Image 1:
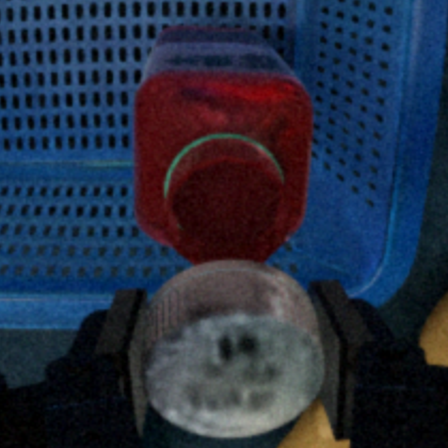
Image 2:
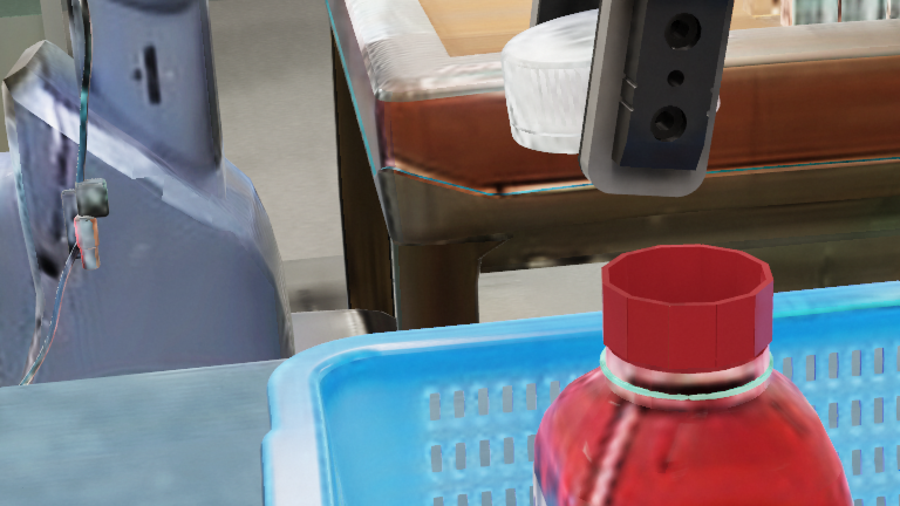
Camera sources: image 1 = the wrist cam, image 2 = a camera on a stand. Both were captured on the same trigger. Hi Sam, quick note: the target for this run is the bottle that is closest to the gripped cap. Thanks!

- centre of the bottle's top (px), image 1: (227,217)
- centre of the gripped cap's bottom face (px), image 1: (229,330)
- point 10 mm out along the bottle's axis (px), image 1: (230,233)
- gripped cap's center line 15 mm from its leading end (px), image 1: (233,377)
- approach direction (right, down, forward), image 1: [-0.03, -0.45, 0.89]
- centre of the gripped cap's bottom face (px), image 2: (615,116)
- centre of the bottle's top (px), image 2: (686,273)
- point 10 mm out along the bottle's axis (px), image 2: (686,226)
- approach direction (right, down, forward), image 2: [0.05, 0.94, 0.35]
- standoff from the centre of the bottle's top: 33.3 mm
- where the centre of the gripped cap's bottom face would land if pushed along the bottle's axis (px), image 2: (617,278)
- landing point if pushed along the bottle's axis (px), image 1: (223,263)
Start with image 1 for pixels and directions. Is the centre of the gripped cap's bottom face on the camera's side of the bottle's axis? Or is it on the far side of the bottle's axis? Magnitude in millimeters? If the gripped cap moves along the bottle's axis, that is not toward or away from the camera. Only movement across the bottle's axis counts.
far side, 13.6 mm
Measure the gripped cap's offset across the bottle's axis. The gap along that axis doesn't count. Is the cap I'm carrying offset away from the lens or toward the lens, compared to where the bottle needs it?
It's offset away from the lens.
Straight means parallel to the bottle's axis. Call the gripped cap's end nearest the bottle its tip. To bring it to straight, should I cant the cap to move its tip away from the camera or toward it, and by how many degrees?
Tip away from the camera, 8°
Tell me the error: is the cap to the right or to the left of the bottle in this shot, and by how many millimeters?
To the left, 2.7 millimeters
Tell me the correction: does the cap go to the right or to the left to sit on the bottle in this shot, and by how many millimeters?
To the right, 2.7 millimeters
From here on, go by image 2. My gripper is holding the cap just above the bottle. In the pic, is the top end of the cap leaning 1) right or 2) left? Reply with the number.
2
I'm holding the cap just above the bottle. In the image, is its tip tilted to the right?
Yes
